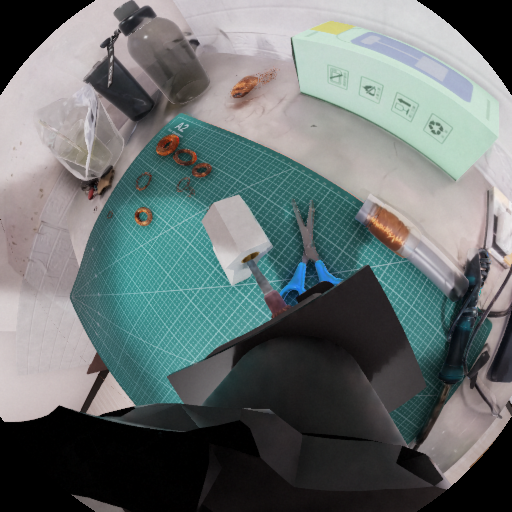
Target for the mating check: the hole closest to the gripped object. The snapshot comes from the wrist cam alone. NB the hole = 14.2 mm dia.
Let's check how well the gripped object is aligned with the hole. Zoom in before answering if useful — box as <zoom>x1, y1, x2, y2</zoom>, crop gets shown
<zoom>210, 240, 310, 340</zoom>
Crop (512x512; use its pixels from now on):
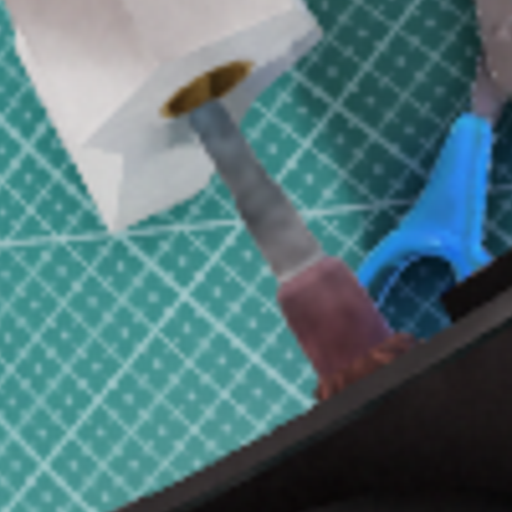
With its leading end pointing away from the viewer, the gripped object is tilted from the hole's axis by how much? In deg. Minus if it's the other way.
-7
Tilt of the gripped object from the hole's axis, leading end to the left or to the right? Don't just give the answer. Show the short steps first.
Leading end at (201, 106)
30 mm back along its center line: (302, 269)
If it were straight, that would be at (296, 272)
The difference has a component of 6.9 px to the right
At about 6.54 px/mm, that's 6.9 / 6.54 = 1.1 mm
Its rear end leans asin(1.1 / 30) = 2° that way, so its leading end points to the left
Final answer: left
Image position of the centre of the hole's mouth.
(207, 89)
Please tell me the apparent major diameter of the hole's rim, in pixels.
90
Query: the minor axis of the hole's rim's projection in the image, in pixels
25
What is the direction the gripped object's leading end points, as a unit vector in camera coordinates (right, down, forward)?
[-0.52, -0.84, 0.15]
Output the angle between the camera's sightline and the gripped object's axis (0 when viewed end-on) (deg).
82
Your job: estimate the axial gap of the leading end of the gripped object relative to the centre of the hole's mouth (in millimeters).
1.9
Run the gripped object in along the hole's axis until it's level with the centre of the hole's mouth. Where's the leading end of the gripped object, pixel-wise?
(196, 96)
